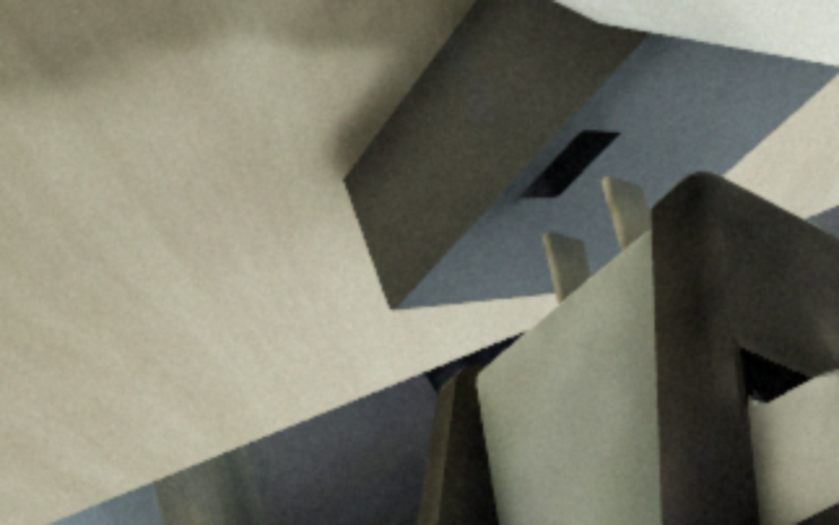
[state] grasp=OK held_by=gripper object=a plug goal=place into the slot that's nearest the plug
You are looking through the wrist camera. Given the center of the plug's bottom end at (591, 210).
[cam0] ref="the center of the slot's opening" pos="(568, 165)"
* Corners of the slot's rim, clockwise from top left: (582, 129), (621, 132), (556, 198), (517, 198)
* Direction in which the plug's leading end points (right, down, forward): [-0.20, -0.76, 0.61]
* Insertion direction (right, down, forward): [-0.40, -0.79, 0.45]
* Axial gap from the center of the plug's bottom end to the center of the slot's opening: 7.6 mm
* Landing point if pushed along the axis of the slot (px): (567, 163)
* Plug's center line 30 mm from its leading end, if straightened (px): (700, 428)
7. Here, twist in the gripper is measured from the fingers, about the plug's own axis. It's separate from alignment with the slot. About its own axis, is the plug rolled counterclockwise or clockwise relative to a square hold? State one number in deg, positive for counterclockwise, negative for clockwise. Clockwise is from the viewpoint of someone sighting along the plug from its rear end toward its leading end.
-1
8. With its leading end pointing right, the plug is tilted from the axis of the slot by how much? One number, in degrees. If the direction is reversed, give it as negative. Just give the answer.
10
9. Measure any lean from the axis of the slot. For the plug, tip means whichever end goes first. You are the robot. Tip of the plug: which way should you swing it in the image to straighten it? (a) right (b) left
b
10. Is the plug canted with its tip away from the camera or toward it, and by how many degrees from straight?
Tip away from the camera, 11°
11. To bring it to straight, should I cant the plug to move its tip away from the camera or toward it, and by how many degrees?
Tip toward the camera, 11°
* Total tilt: 15°
